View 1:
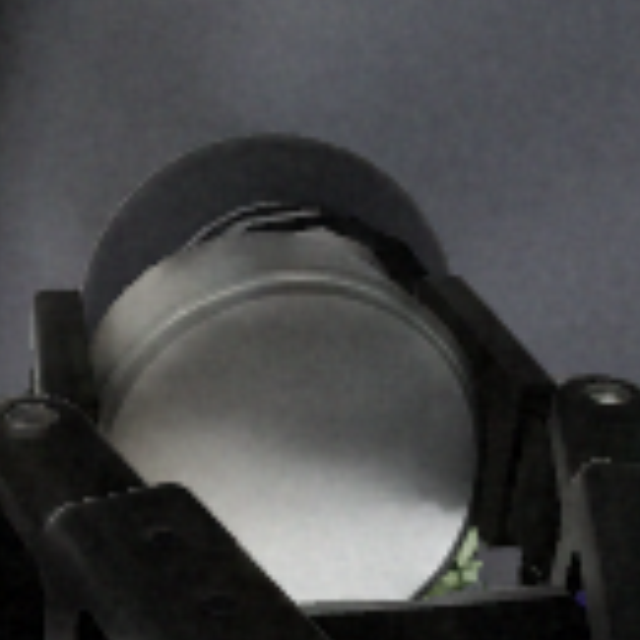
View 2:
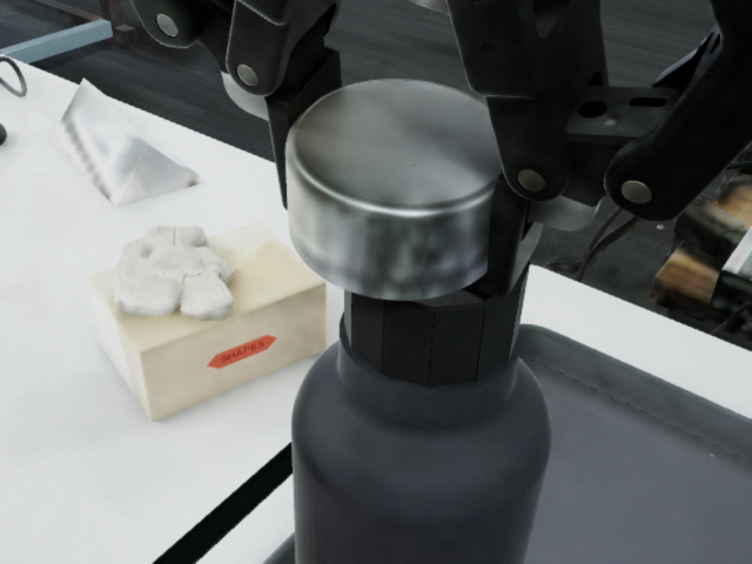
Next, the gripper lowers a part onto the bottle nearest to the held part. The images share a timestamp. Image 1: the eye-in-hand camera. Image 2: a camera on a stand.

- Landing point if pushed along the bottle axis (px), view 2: (395, 254)
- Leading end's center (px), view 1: (257, 415)
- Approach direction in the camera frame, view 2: [-0.03, 0.81, 0.59]
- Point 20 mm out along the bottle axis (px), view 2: (444, 181)
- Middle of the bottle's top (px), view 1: (313, 368)
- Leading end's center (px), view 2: (397, 223)
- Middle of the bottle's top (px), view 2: (437, 255)

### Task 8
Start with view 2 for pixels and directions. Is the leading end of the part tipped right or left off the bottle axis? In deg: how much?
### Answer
1 degree left
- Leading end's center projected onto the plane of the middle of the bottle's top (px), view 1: (251, 404)
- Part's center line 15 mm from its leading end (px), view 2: (400, 171)

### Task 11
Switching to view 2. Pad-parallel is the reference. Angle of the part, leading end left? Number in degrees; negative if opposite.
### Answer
-2

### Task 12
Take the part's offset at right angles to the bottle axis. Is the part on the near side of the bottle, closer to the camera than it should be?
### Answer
Yes

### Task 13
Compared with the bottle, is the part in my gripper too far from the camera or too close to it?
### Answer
It's too close to the camera.

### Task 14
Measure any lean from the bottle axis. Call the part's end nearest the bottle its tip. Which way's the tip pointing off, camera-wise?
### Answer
Away from the camera.

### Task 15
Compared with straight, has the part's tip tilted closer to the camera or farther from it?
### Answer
Farther from the camera.
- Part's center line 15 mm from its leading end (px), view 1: (277, 454)
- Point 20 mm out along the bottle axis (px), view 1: (335, 391)
